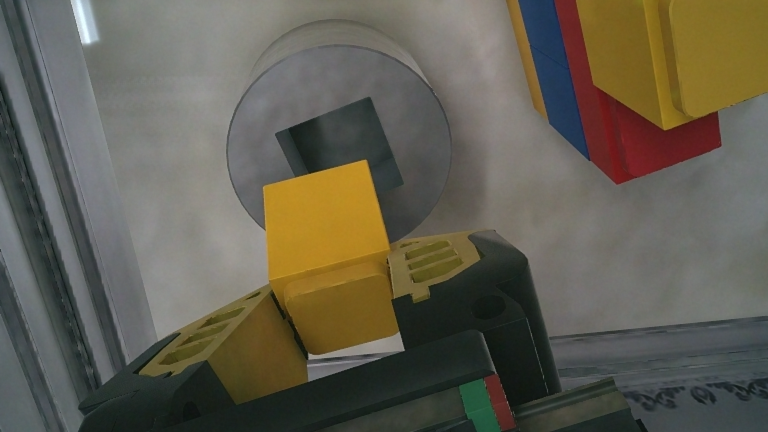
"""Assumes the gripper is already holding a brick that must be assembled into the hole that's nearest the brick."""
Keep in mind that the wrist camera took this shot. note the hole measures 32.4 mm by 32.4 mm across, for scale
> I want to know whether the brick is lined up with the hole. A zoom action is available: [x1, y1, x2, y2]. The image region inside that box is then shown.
[150, 40, 470, 360]
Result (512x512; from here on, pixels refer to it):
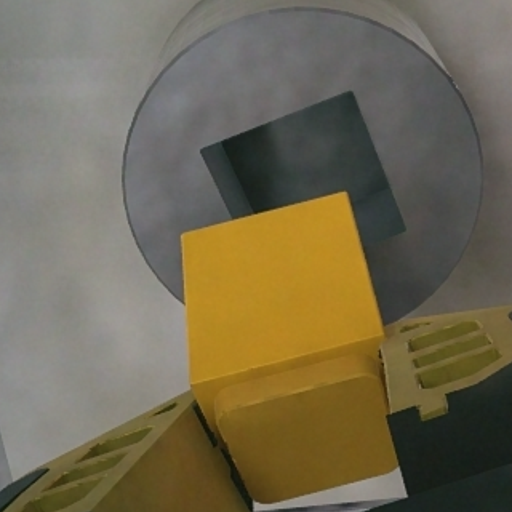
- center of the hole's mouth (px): (306, 191)
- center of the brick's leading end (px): (284, 273)
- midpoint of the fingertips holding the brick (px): (309, 380)
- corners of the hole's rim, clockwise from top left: (198, 149), (352, 89), (407, 230), (263, 285)
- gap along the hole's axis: 13.1 mm
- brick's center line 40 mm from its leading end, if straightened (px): (287, 382)
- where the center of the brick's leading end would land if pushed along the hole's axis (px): (283, 245)
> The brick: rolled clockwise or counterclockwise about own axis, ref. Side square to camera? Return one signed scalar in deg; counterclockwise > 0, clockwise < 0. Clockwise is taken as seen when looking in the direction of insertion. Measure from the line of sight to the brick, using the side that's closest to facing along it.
7
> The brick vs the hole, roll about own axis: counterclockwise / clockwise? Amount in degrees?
clockwise, 8°
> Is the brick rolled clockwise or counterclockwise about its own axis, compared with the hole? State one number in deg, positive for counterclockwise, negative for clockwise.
-8
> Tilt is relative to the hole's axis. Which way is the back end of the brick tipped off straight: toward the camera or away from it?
The back end is tipped away from the camera.
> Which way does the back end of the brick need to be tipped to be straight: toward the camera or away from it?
The back end needs to be tipped toward the camera.
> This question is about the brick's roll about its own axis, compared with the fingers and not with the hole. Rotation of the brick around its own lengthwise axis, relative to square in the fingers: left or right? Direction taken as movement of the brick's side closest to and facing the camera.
right
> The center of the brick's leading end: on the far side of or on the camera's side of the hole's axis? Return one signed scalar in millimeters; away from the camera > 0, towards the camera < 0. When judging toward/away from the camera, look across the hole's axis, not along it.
11.8
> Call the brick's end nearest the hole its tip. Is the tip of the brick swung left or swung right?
It's swung left.
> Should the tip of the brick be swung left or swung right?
It should be swung right.
